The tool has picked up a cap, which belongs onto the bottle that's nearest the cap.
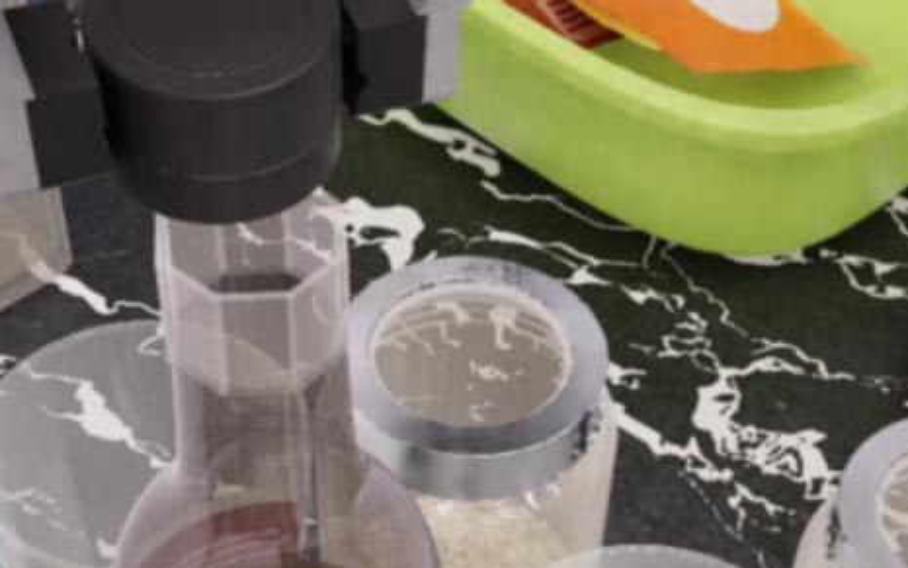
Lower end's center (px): (220, 140)
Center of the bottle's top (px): (251, 233)
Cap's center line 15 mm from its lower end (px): (213, 56)
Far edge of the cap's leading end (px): (214, 59)
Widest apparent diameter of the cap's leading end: 241 px
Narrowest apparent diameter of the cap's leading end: 166 px
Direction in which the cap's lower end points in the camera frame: [-0.07, 0.59, 0.81]
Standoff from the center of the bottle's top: 14.4 mm
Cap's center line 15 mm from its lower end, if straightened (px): (212, 51)
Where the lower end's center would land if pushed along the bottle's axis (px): (227, 218)
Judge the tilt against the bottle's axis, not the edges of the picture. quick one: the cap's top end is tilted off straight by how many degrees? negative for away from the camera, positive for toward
+4°
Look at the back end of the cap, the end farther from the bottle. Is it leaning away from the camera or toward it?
Toward it
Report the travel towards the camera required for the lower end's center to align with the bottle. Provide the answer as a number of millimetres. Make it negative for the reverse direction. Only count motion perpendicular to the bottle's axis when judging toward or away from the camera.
3.6
